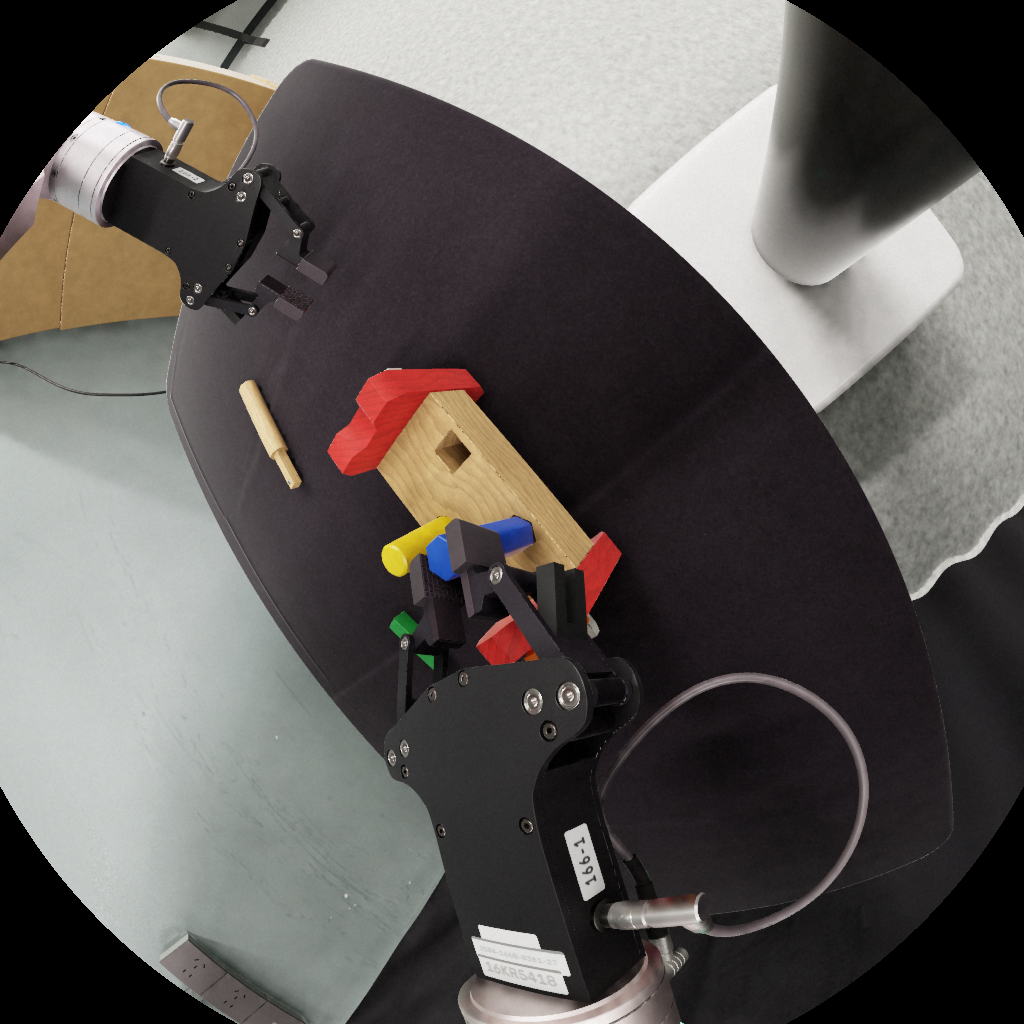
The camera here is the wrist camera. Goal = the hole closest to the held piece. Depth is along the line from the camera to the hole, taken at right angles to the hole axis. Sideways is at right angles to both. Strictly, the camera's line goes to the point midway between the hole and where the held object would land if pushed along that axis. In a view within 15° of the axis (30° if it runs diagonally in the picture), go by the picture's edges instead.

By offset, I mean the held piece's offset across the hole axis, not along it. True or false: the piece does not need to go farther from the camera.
False

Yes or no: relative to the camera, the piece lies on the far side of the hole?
No

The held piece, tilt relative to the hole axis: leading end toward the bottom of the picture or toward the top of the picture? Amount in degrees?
Down, 11 deg
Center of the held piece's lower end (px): (519, 534)
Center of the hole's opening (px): (518, 533)
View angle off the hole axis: 33 deg
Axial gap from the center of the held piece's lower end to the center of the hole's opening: 2.2 mm
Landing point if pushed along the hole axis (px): (521, 532)
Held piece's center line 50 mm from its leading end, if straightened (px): (458, 581)
